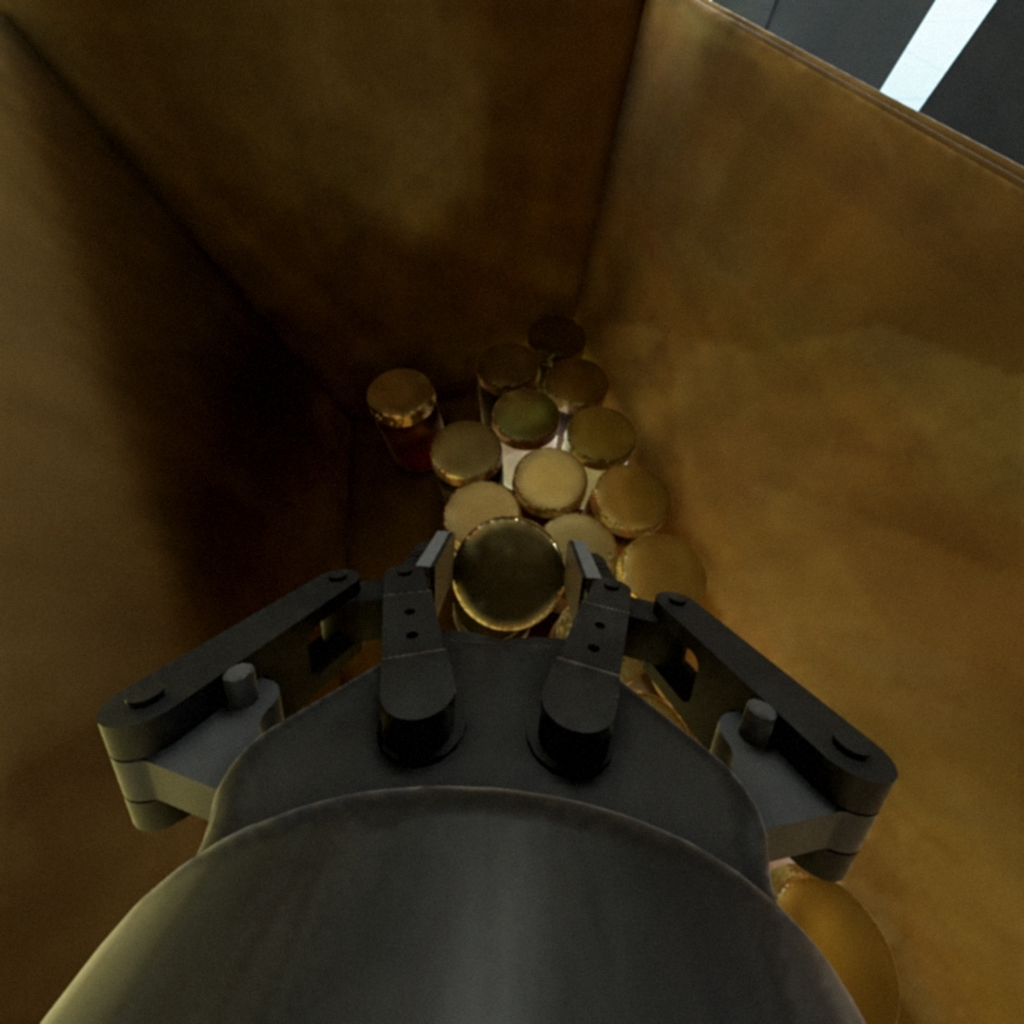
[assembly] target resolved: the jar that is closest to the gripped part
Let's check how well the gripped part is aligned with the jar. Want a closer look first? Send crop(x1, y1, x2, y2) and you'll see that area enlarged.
crop(410, 480, 610, 680)
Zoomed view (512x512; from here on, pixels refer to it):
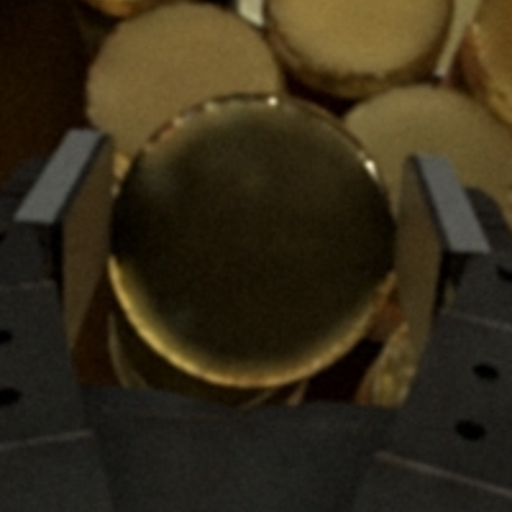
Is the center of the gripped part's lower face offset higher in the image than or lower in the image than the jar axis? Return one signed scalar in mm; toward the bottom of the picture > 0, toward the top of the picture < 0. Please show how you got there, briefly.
Lower end at [253, 233], jar at [210, 303]
Gap along the axis ≈ 43.6 mm
Pushed straight on, it lands at [253, 290]
Its miss has a component of 13.6 px toward the top of the picture
Scale that way ≈ 4.49 px/mm
Offset = 13.6 / 4.49 = 3.0 mm
=> -3.0
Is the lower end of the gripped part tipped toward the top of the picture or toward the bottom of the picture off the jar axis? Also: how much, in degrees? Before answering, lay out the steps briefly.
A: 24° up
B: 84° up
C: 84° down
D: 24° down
Lower end at [253, 233]
10 mm back along its center line: [252, 240]
If it were straight, that would be at [252, 215]
The difference has a component of 22.8 px toward the bottom of the picture
At about 5.66 px/mm, that's 22.8 / 5.66 = 4.0 mm
Its tail end leans asin(4.0 / 10) = 24° that way, so its lower end points toward the top of the picture
=> A
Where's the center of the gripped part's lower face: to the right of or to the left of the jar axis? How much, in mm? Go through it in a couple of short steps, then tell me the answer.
Lower end at [253, 233], jar at [210, 303]
Gap along the axis ≈ 43.6 mm
Pushed straight on, it lands at [253, 290]
Its miss has a component of 43.2 px to the right
Scale that way ≈ 4.49 px/mm
Offset = 43.2 / 4.49 = 9.6 mm
=> Right, 9.6 mm
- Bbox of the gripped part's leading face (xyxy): [112, 92, 393, 375]
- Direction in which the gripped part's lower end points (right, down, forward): [0.00, 0.04, 1.00]
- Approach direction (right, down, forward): [0.00, 0.44, 0.90]
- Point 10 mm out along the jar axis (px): [208, 293]
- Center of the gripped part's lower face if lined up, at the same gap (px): [199, 249]
